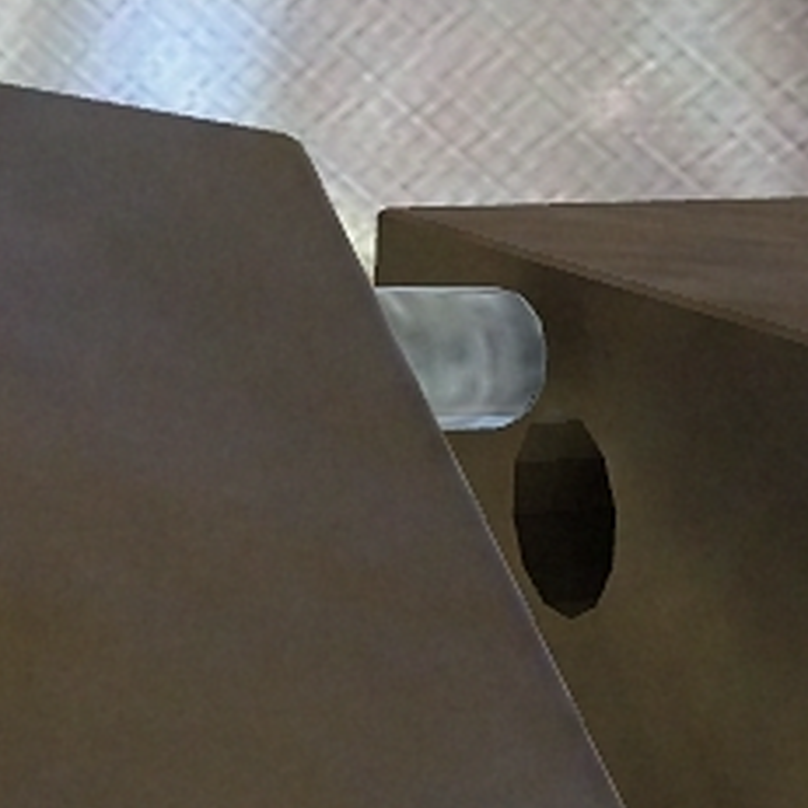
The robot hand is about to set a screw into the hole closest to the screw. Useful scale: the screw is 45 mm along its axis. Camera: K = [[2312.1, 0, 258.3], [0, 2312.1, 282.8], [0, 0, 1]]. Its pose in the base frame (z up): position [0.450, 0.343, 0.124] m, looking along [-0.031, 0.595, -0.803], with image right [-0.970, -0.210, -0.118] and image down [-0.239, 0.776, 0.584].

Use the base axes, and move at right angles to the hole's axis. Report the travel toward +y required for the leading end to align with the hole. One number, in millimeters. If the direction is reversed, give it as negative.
4
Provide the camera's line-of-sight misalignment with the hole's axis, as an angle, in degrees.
61 degrees
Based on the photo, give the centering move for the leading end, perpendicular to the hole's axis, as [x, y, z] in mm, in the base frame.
[-1.5, 4.3, 3.1]
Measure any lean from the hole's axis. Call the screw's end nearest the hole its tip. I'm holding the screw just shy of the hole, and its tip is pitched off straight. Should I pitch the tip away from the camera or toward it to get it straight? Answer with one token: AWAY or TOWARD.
TOWARD
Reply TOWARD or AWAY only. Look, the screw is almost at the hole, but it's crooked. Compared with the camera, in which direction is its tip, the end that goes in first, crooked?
AWAY
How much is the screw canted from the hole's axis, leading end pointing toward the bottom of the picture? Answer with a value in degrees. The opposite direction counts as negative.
1
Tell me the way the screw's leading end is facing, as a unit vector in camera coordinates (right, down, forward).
[0.85, 0.00, 0.53]
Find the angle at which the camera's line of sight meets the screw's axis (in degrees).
52 degrees
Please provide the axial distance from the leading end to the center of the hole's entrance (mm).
2 mm
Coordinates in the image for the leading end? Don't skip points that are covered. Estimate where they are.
[510, 356]
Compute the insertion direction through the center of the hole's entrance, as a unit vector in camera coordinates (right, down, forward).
[0.93, -0.04, 0.37]
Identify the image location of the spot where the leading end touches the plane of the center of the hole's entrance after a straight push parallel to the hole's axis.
[557, 354]
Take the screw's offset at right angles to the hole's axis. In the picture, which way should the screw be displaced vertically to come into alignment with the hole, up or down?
Down
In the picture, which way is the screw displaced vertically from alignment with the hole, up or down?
Up
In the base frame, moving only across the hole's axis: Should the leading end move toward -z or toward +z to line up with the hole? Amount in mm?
+z, 3 mm
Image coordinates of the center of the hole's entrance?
[562, 513]
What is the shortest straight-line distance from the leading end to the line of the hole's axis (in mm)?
5 mm
